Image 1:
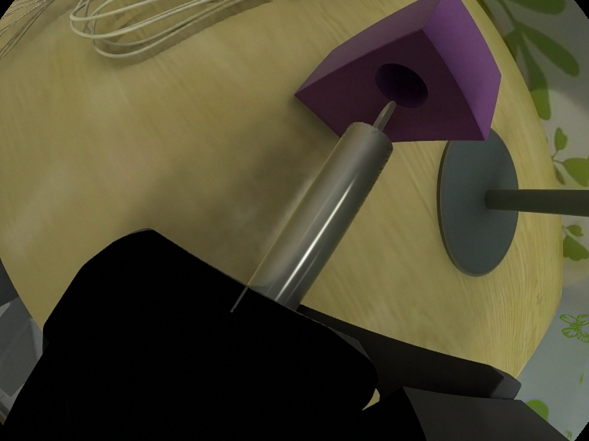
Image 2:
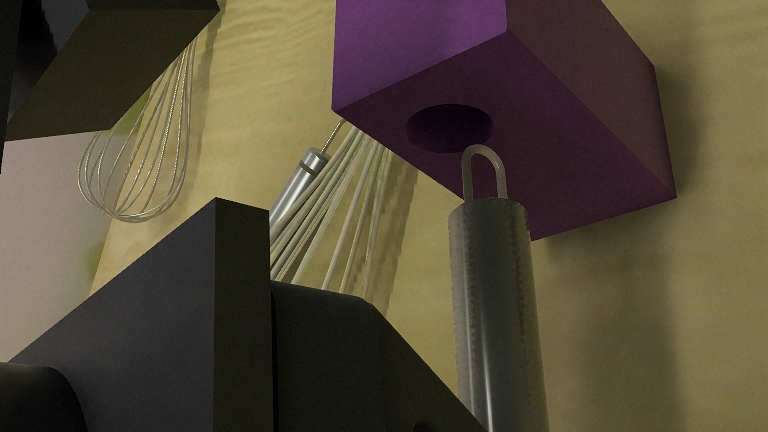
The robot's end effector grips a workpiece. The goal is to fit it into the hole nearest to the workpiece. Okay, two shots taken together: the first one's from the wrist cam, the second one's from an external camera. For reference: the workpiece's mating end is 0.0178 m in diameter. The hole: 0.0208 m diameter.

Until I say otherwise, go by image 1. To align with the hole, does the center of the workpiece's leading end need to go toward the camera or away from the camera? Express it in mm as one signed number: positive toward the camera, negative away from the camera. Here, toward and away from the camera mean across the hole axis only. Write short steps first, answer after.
Image 1: leading end at (391, 103), hole at (400, 86)
Image 2: leading end at (481, 145), hole at (449, 129)
Let g be the gap along the axis, d the offset away from image 1's camera, and s the offset to the right in image 1
s ≈ 0.2 mm
In image 1 it looks 7.5 mm out along the axis: 0.73 g + 0.68 d = 7.5
In image 2 it looks 7.5 mm across the axis (right is positive): 0.9 d + 0.43 s = 7.5
Solving: g = 2.6 mm, d = 8.2 mm
Answer: +8.2
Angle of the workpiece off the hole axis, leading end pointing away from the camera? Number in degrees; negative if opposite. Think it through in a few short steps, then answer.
If it were straight, the workpiece would be seen about 51° from end-on
It's seen about 52° from end-on
Its back end leans 52 - 51 = 1° away from the camera, so its leading end points toward the camera
Answer: -1
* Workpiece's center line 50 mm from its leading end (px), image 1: (325, 214)
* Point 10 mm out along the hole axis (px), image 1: (390, 104)
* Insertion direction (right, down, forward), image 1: [0.55, -0.83, 0.06]
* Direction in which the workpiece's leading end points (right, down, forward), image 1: [0.53, -0.84, 0.05]
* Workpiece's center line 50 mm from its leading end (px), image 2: (498, 351)
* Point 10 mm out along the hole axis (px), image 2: (450, 166)
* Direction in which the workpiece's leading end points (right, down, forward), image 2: [-0.01, -0.88, 0.47]
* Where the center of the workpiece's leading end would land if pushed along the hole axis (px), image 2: (481, 136)
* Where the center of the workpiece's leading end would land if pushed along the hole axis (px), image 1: (394, 98)
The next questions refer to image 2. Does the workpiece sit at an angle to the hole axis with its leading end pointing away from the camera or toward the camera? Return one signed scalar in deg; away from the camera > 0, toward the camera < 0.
+1
